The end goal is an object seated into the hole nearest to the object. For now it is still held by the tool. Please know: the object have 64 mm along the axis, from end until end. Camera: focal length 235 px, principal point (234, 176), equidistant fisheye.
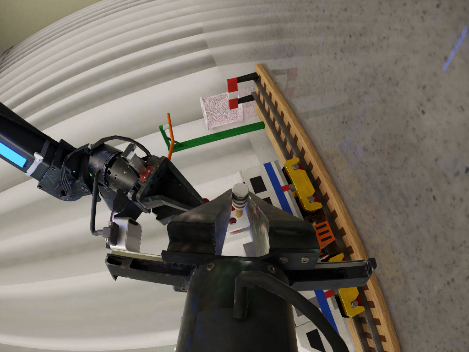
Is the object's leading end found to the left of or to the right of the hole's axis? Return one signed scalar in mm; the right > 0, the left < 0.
+6.7
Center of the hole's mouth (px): (232, 220)
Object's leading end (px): (238, 216)
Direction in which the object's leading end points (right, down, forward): [-0.01, 0.51, 0.86]
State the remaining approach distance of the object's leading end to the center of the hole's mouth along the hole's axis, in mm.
Hard to tell from this far: probably 0 to 22 mm. A closer look would settle it.
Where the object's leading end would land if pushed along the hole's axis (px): (238, 219)
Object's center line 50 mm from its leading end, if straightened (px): (238, 197)
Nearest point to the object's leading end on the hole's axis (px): (232, 217)
